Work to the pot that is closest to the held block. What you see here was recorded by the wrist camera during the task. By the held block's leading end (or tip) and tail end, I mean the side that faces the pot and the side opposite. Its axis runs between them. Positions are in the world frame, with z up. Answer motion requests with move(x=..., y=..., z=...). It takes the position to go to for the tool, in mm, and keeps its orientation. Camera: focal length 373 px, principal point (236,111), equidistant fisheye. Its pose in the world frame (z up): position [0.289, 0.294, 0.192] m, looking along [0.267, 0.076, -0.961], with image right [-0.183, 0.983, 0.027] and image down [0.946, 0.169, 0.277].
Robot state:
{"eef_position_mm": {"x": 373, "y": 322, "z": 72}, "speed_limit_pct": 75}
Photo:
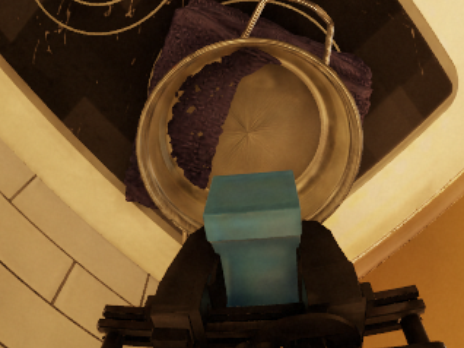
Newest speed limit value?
75%
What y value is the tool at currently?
322
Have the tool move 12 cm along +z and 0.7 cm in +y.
move(x=373, y=329, z=192)
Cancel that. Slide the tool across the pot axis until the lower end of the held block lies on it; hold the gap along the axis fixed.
move(x=347, y=315, z=72)
